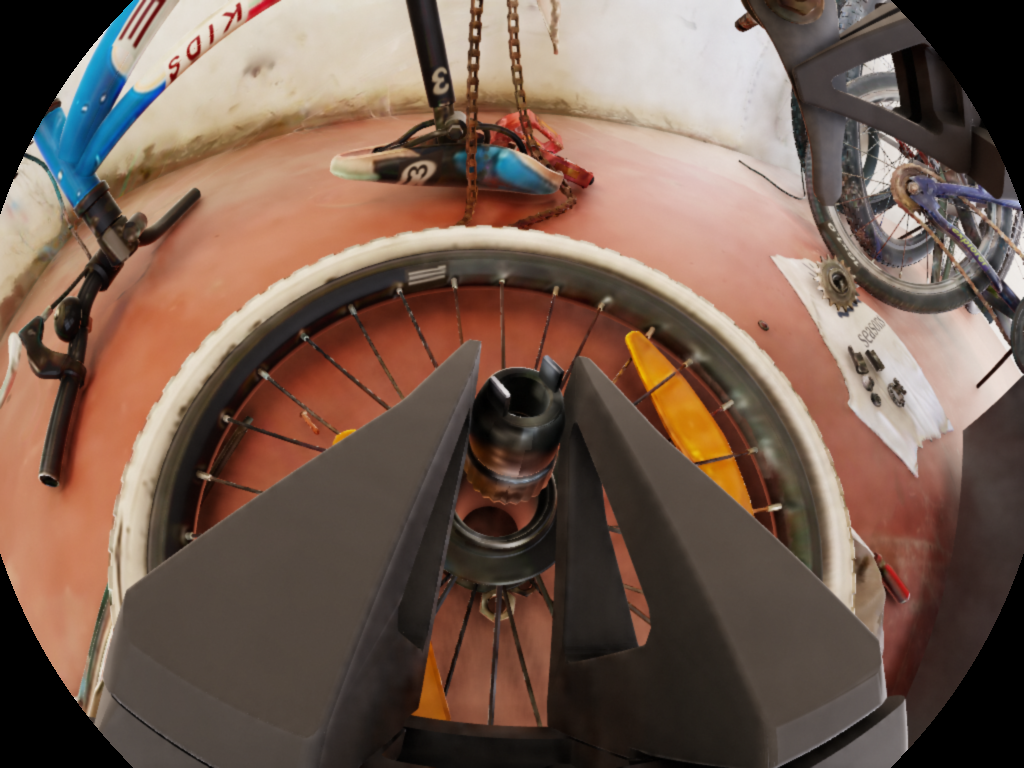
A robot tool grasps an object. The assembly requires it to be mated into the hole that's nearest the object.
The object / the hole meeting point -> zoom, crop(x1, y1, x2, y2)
crop(360, 310, 670, 620)
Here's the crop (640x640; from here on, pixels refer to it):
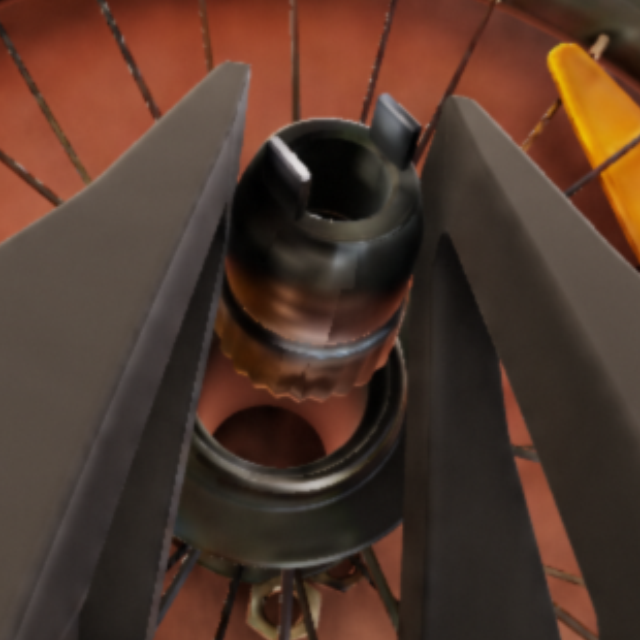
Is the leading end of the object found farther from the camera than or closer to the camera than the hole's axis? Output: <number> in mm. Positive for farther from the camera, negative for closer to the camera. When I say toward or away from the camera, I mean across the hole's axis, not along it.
0.0
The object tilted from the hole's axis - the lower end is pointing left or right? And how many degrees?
1° left
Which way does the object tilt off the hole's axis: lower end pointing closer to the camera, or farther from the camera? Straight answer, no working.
closer
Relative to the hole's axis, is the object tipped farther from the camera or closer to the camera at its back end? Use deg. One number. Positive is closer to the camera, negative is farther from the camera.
-8
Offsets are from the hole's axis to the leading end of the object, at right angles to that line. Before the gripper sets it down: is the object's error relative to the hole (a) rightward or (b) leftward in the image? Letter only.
a
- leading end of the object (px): (302, 329)
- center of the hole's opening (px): (282, 368)
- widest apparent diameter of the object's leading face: 172 px
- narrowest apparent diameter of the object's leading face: 145 px
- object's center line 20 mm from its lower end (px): (322, 239)
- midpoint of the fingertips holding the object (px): (340, 122)
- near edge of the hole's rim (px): (261, 476)
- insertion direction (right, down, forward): [-0.09, 0.58, 0.81]
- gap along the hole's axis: 16.7 mm
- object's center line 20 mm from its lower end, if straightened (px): (317, 259)
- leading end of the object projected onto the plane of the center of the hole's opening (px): (293, 371)
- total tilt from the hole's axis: 8°
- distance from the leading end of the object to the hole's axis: 1.7 mm
